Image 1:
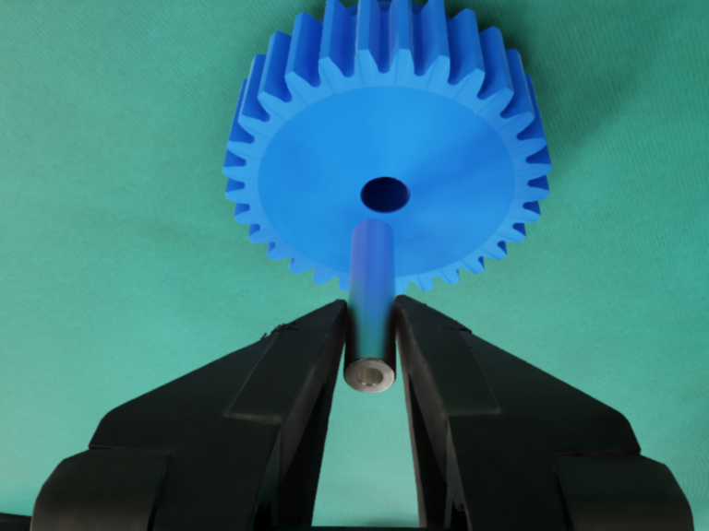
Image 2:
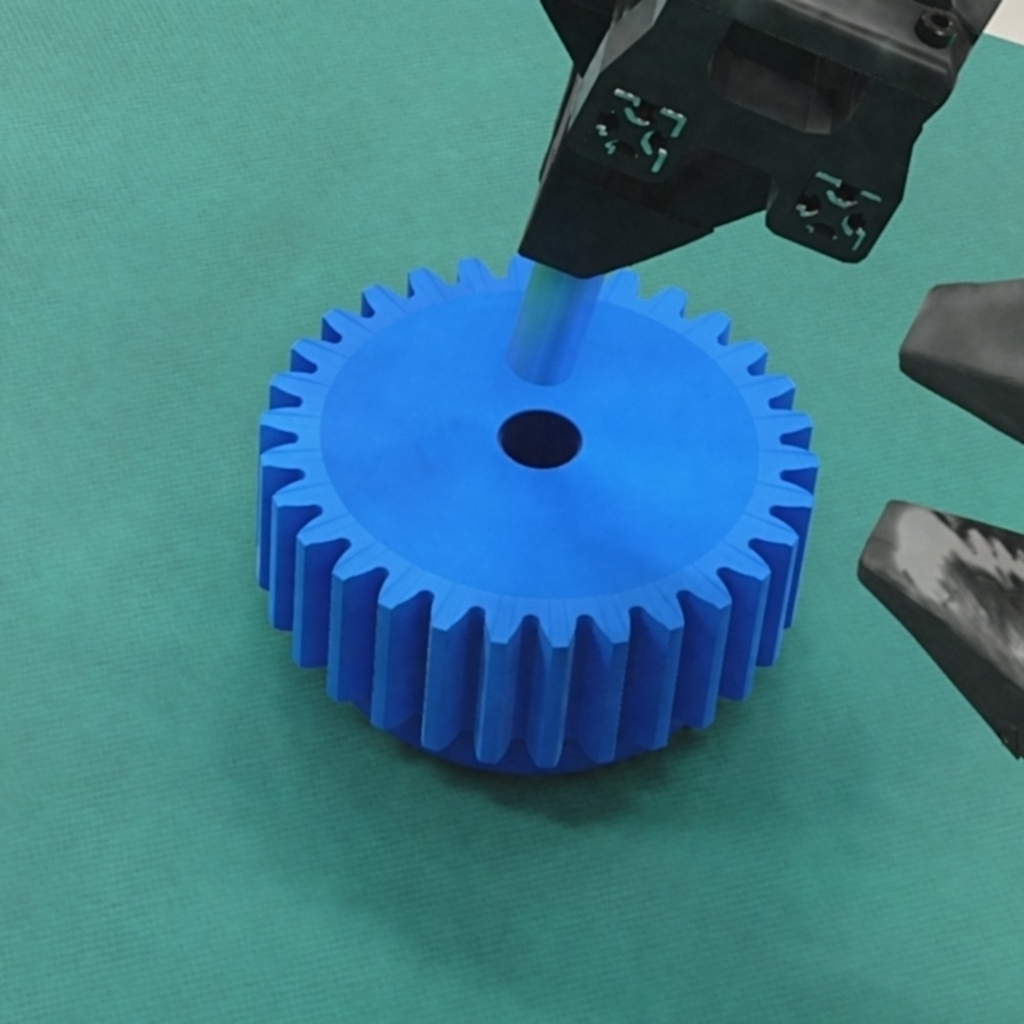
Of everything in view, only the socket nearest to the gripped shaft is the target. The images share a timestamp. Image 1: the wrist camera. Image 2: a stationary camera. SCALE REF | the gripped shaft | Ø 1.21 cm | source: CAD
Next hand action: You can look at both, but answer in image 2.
Tilt the gripped shaft's tail end 9° left, pivoting on its leading end. Shift the gripped shaft 1.4 mm right and 3.5 mm towards the camera. Then slide it straight in.
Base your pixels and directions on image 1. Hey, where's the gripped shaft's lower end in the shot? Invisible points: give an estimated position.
(373, 234)
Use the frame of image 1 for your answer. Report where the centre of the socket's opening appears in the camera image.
(385, 195)
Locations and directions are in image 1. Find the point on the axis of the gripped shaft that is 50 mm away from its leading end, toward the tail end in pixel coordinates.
(369, 365)
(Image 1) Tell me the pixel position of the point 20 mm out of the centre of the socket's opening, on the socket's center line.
(384, 244)
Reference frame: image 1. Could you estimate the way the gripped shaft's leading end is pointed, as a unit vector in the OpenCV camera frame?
[0.04, -0.64, 0.77]
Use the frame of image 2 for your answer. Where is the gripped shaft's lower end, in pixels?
(539, 362)
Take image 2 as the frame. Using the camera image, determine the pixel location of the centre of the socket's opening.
(540, 438)
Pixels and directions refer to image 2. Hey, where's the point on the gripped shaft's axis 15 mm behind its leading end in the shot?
(559, 300)
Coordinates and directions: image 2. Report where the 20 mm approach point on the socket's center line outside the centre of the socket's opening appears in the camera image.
(548, 354)
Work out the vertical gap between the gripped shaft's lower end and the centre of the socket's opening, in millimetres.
14.8 mm
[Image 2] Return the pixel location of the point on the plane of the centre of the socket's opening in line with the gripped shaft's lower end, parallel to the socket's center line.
(533, 423)
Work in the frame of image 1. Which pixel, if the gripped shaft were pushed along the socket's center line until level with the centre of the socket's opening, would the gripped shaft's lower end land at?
(373, 199)
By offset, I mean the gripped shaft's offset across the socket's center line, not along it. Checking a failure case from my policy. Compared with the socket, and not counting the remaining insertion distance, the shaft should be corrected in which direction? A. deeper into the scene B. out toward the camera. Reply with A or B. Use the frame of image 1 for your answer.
B
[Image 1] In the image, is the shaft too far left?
Yes
